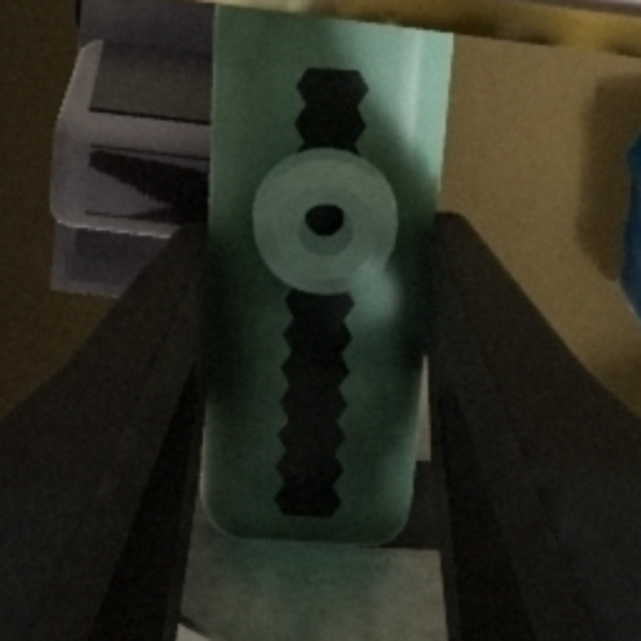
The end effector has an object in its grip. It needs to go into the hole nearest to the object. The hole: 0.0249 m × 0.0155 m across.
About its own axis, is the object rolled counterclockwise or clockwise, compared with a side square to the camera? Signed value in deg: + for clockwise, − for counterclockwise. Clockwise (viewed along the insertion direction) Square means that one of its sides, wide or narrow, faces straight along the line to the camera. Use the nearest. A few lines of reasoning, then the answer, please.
Across its leading end, its midline runs from (213, 511) to (392, 522)
Square to the camera, that would run from (214, 509) to (393, 525)
So it's rolled about 3° counterclockwise
Answer: -3

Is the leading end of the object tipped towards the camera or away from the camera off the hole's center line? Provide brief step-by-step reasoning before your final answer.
If it were straight, the object would be seen about 50° from end-on
It's seen about 53° from end-on
Its tail end leans 53 - 50 = 3° away from the camera, so its leading end points towards the camera
Answer: towards

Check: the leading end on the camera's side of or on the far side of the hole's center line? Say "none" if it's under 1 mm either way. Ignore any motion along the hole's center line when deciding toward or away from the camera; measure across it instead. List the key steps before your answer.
Leading end at (303, 517), hole at (398, 501)
Gap along the axis ≈ 0.6 mm
Pushed straight in, it lands at (303, 521)
Its miss has a component of 30.5 px towards the camera
Scale that way ≈ 5.9 px/mm
Offset = 30.5 / 5.9 = 5.2 mm
Answer: camera's side

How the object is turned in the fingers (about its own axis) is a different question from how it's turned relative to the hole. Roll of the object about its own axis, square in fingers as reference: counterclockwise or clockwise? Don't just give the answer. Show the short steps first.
Across its leading end, its midline runs from (213, 511) to (392, 522)
Square in the fingers, that would run from (214, 509) to (393, 524)
So it's rolled about 2° counterclockwise
Answer: counterclockwise

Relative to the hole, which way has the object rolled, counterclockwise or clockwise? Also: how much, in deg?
0°

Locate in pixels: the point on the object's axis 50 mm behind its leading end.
(328, 106)

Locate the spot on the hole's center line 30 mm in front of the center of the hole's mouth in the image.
(415, 277)
